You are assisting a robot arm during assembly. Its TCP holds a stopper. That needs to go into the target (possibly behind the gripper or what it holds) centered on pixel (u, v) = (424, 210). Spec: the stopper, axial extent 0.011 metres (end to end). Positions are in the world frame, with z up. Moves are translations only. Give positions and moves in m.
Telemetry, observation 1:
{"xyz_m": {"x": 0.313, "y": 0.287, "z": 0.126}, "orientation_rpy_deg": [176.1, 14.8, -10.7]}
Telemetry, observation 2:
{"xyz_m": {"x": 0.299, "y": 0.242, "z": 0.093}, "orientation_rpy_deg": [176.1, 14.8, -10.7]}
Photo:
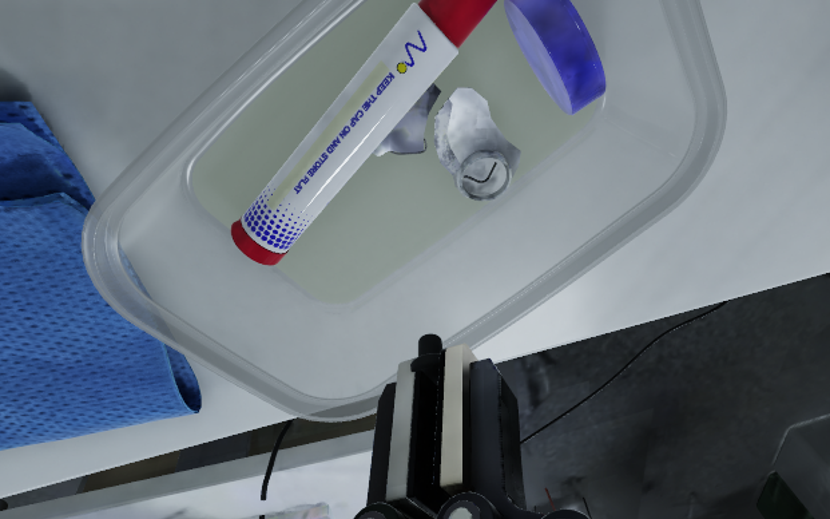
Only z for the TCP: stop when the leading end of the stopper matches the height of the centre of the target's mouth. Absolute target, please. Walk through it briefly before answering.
Now at {"x": 0.299, "y": 0.242, "z": 0.093}
Move by {"x": 0.000, "y": 0.000, "z": -0.034}
x: 0.299 + 0.000 = 0.299
y: 0.242 + 0.000 = 0.242
z: 0.093 - 0.034 = 0.059
Answer: {"x": 0.299, "y": 0.242, "z": 0.059}
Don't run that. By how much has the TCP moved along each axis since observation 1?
{"x": -0.014, "y": -0.045, "z": -0.033}
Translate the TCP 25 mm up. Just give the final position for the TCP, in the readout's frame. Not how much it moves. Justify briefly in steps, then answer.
Now at {"x": 0.299, "y": 0.242, "z": 0.093}
Move by {"x": 0.000, "y": 0.000, "z": 0.025}
x: 0.299 + 0.000 = 0.299
y: 0.242 + 0.000 = 0.242
z: 0.093 + 0.025 = 0.118
Answer: {"x": 0.299, "y": 0.242, "z": 0.118}
